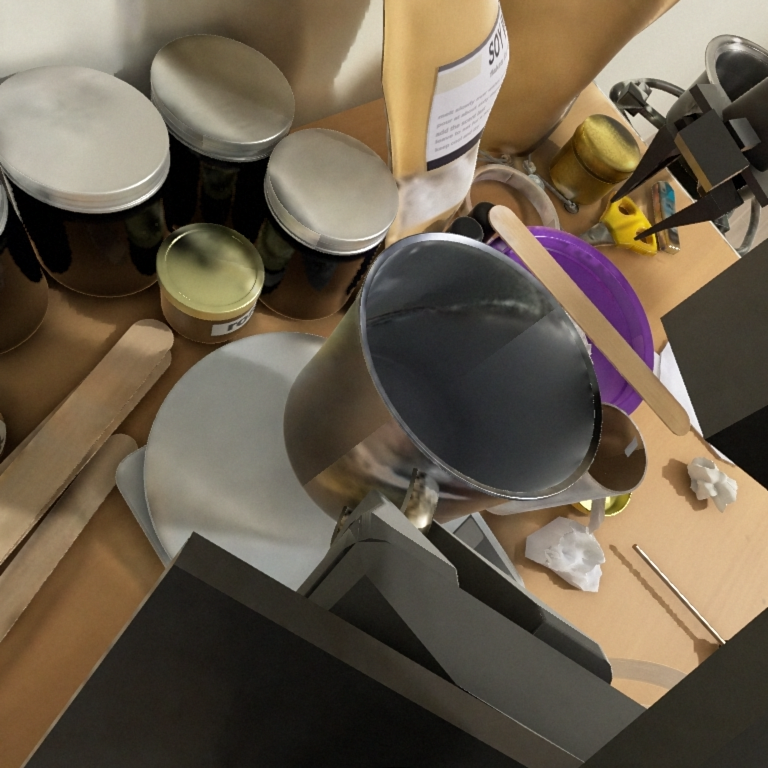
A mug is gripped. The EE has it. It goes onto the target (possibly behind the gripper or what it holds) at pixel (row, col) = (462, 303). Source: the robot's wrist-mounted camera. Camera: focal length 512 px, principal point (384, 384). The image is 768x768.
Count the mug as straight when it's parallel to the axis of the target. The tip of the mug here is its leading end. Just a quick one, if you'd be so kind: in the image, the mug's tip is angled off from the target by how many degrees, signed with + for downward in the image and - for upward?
+7°
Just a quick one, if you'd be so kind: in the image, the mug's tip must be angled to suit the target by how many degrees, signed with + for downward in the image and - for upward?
-7°
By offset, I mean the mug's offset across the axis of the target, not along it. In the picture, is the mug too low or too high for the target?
It's too high in the picture.
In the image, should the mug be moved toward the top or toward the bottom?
Bottom
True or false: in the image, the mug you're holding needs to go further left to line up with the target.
True
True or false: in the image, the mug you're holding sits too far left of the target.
False
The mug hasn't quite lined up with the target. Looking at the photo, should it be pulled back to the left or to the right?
It should be pulled back to the left.
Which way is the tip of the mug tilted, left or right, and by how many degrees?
Left, 7 degrees
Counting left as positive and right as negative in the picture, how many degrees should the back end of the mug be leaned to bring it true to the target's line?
7°
